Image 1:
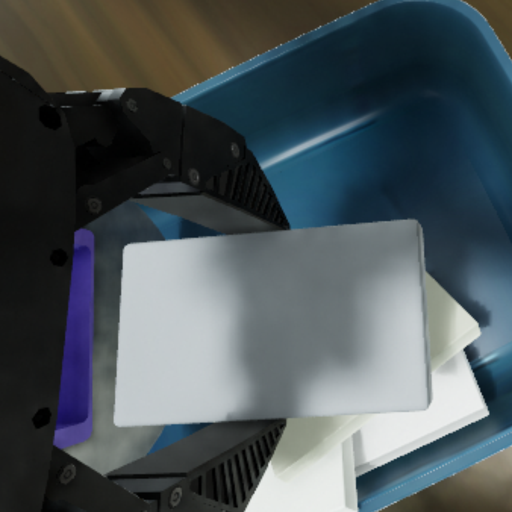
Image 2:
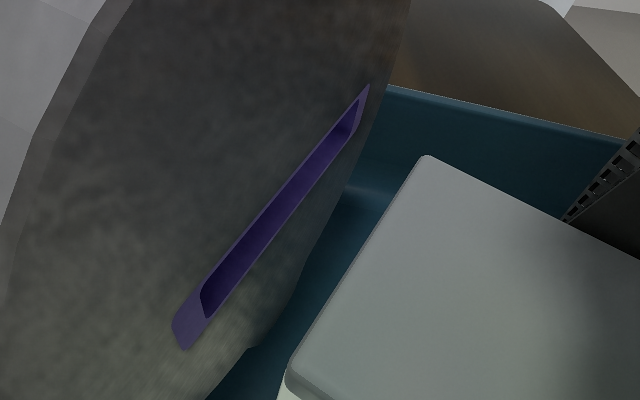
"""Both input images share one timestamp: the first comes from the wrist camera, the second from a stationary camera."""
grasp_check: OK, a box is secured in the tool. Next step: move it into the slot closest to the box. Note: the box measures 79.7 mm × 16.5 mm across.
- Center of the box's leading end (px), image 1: (131, 331)
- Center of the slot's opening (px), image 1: (71, 332)
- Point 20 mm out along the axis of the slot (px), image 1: (112, 326)
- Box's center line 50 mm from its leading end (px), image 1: (236, 324)
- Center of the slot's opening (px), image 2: (296, 190)
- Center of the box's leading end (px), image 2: (363, 248)
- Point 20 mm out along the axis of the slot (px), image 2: (358, 223)
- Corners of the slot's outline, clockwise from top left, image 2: (360, 95), (350, 135), (206, 322), (197, 290)
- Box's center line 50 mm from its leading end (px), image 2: (540, 351)
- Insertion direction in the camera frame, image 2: [-0.87, -0.45, 0.20]
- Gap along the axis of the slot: 24.0 mm
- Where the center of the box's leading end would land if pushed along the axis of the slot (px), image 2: (289, 208)
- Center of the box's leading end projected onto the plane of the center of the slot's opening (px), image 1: (82, 338)

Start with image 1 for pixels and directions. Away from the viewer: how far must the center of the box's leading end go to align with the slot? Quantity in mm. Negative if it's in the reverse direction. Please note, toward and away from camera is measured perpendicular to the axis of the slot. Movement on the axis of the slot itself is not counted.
-5.0

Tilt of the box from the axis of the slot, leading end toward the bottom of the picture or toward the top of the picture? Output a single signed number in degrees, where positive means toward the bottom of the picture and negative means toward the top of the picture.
-3

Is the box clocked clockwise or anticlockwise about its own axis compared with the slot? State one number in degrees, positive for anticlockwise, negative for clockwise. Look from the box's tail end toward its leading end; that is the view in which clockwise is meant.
0
